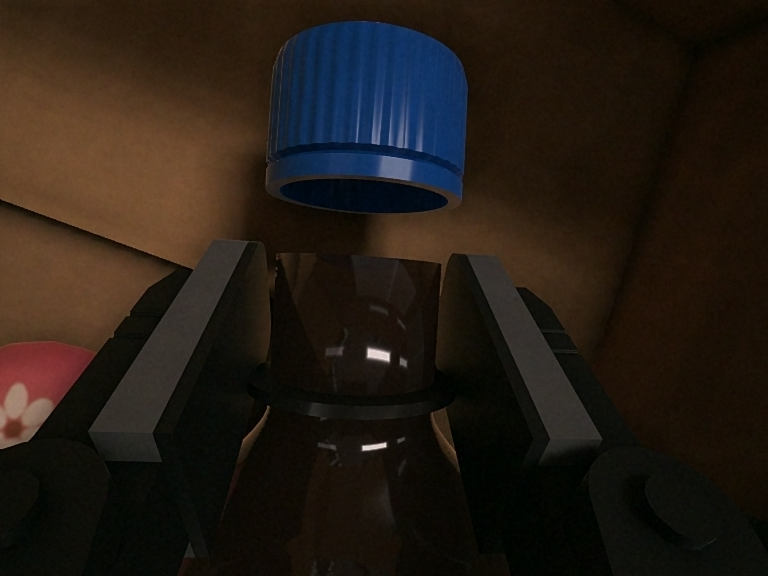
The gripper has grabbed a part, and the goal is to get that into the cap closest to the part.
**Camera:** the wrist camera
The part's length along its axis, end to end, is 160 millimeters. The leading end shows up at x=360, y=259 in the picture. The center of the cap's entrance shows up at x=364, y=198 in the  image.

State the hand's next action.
It's lined up and straight, so push it straight in.
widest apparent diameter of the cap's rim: 167 px
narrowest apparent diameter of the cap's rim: 33 px
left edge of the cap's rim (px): x=280, y=192
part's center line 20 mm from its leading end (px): x=352, y=387
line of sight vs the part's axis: 87 degrees
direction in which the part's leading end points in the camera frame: [0.06, -1.00, -0.02]
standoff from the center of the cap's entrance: 9 mm
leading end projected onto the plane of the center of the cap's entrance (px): x=363, y=198
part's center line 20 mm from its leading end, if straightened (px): x=352, y=387
